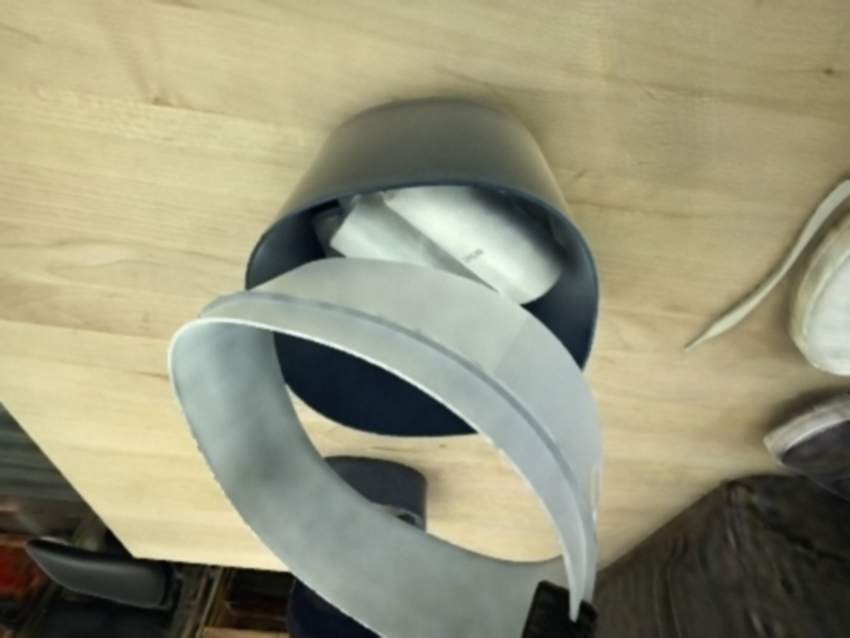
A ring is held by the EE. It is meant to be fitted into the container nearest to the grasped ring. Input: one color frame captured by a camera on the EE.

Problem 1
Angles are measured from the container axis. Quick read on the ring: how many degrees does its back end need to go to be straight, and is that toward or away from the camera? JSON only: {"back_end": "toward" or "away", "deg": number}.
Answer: {"back_end": "away", "deg": 7}

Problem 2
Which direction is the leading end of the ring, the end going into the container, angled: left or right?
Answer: right

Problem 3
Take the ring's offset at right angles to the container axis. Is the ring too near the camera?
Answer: No

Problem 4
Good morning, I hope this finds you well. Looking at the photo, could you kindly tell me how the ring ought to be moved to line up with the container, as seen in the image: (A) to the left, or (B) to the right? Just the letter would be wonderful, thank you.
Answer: B
